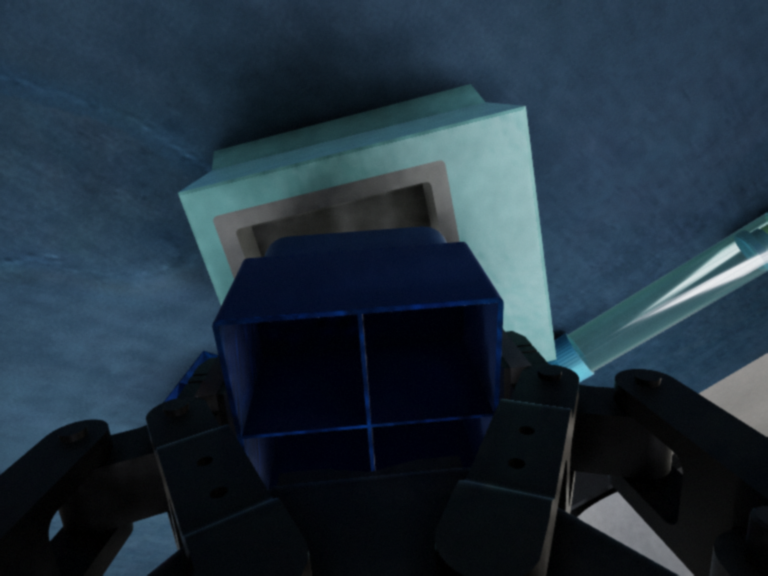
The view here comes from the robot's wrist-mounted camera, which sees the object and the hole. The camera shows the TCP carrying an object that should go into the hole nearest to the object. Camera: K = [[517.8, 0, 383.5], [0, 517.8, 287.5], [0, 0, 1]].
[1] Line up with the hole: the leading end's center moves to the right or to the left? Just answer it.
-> left
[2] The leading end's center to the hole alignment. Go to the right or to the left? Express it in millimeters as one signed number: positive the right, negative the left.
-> -0.9
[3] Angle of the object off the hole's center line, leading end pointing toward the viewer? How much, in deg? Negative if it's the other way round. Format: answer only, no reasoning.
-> +3
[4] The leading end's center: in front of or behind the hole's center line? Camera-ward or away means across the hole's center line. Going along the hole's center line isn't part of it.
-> behind
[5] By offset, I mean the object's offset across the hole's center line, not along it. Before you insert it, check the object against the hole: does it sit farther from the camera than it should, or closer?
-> Farther
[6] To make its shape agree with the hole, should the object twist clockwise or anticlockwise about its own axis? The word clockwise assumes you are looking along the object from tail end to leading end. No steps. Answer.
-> anticlockwise
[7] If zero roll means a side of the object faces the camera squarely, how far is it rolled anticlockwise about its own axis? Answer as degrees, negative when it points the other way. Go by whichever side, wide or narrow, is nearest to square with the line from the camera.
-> +1
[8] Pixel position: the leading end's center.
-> [361, 313]
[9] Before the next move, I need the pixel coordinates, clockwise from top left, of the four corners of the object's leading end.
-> [261, 238], [447, 224], [448, 378], [286, 392]
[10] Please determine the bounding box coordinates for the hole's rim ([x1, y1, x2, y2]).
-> [234, 181, 464, 395]
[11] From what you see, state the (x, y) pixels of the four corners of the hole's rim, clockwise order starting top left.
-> [234, 229], [430, 181], [464, 353], [293, 395]
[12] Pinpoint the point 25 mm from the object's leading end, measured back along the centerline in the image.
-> [364, 351]
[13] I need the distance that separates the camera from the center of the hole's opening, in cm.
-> 18.2 cm
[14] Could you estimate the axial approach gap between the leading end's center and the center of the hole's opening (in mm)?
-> 4.3
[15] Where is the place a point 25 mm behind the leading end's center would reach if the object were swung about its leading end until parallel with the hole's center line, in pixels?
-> [365, 347]
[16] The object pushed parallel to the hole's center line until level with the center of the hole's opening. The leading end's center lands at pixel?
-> [361, 308]
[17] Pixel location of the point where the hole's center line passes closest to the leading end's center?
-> [357, 300]
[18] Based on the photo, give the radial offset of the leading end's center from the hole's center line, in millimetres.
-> 5.2
